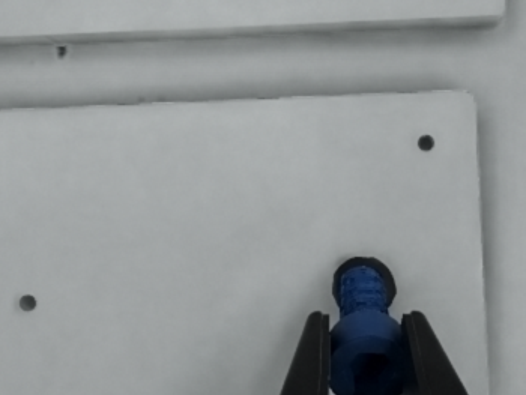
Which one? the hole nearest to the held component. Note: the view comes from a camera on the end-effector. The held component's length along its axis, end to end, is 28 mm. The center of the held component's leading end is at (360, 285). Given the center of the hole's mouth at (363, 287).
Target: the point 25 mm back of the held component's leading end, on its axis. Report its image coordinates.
(365, 358)

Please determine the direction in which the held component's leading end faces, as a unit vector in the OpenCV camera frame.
[-0.03, -0.35, 0.94]

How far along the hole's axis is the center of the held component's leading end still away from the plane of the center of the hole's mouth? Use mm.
Can't tell exactly when looking along the axis: probably 4 to 21 mm. A side view would help.

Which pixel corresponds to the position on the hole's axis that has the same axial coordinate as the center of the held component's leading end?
(362, 295)

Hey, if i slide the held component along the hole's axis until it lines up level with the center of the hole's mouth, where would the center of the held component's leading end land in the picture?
(362, 278)

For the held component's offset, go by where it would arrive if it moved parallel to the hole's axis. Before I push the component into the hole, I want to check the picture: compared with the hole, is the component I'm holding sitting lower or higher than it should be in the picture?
higher

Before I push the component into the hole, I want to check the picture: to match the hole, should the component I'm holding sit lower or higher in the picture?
lower

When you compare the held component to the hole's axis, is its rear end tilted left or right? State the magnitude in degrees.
right, 2.2 deg

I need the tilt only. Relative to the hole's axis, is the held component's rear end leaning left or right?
right

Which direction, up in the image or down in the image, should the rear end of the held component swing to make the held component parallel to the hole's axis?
up

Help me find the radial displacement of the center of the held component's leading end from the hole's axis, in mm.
1.8 mm
